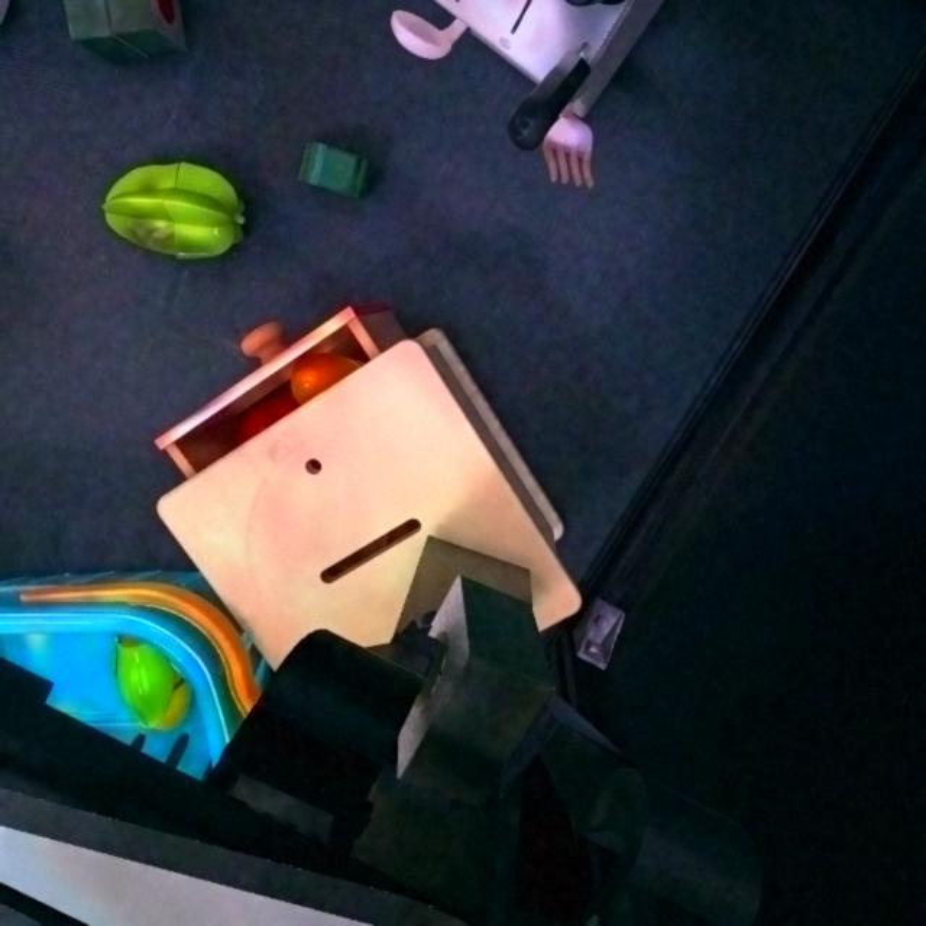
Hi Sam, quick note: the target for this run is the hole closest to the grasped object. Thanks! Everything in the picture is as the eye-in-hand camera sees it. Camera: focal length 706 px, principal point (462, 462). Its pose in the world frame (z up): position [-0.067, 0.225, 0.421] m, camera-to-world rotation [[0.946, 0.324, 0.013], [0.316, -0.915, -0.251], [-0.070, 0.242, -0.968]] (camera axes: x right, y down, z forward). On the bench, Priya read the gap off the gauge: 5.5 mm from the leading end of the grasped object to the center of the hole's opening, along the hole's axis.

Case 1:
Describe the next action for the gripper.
Tilt the grasped object's tail end 8° left, pivoting on its leading end. Turn it 9° clockwise, as seen from its tail end. Move the grasped object 2.2 mm farther from the camera. Then slide it straight in.
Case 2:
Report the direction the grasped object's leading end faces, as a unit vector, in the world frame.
[-0.14, -0.99, -0.03]
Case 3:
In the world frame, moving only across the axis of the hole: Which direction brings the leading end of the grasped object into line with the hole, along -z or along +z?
-z
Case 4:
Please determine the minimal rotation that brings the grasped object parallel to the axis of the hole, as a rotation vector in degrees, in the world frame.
[-2, 0, 8]
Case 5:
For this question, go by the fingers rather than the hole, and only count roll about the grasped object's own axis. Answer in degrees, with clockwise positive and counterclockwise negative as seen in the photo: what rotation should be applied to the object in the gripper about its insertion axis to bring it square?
+10°
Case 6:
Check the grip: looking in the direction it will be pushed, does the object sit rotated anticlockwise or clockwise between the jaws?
It sits rotated anticlockwise between the jaws.
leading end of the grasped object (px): (436, 740)
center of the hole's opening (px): (430, 751)
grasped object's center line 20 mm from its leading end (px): (471, 680)
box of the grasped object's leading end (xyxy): [396, 680, 479, 811]
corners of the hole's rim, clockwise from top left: (399, 695), (476, 721), (468, 821), (373, 789)
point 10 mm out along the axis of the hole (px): (442, 720)
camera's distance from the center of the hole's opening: 19.9 cm
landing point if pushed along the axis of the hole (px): (429, 757)
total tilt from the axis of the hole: 8°
